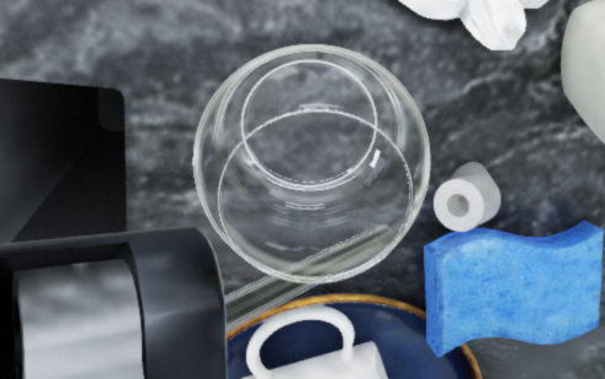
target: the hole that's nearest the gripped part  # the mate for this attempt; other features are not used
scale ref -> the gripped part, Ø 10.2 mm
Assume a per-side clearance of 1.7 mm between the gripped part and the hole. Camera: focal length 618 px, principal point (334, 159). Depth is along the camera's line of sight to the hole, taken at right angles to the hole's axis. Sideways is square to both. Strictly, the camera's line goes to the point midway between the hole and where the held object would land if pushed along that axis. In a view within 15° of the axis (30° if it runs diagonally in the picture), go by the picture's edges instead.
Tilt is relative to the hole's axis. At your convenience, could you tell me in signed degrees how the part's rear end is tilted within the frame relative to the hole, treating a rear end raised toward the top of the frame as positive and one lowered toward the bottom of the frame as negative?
-2°

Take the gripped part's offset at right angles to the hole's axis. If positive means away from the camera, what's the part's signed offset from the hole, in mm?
-1.8 mm

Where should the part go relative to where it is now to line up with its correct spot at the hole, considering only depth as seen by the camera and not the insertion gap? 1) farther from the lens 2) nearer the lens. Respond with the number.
1

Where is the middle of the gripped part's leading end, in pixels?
(384, 235)

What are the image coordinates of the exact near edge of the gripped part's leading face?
(394, 231)

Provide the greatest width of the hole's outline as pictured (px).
24 px

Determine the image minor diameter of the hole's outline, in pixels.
22 px

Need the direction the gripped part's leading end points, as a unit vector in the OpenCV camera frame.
[0.52, -0.12, 0.85]

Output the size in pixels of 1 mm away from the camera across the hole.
1.6

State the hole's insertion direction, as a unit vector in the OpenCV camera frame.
[0.53, -0.09, 0.84]

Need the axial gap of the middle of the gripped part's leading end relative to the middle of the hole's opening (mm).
94.4 mm

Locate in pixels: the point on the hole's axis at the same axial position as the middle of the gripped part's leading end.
(381, 237)

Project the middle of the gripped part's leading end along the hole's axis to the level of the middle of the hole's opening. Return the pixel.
(460, 203)

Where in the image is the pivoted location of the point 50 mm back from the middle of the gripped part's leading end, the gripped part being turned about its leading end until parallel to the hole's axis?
(323, 260)
